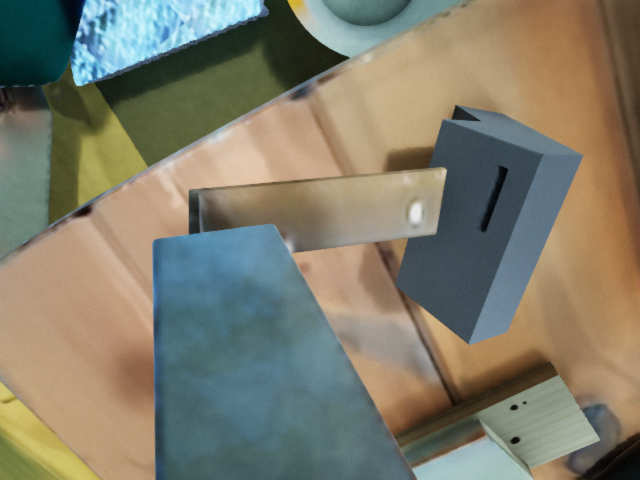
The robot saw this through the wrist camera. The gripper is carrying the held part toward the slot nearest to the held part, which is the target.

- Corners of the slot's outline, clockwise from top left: (497,164), (508,168), (485,233), (475,228)
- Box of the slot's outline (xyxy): [475, 164, 508, 233]
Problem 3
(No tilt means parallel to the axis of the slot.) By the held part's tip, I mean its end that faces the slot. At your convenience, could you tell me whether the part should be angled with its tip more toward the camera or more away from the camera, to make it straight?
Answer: Away
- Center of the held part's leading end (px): (440,201)
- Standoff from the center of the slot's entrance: 22.4 mm
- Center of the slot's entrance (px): (491,199)
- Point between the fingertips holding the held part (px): (225,326)
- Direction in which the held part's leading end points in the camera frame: [0.97, -0.10, 0.22]
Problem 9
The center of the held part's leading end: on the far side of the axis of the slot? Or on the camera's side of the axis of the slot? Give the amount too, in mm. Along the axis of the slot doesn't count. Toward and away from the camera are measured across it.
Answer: 0.6 mm to the camera's side
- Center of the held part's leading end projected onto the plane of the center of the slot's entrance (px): (492,197)
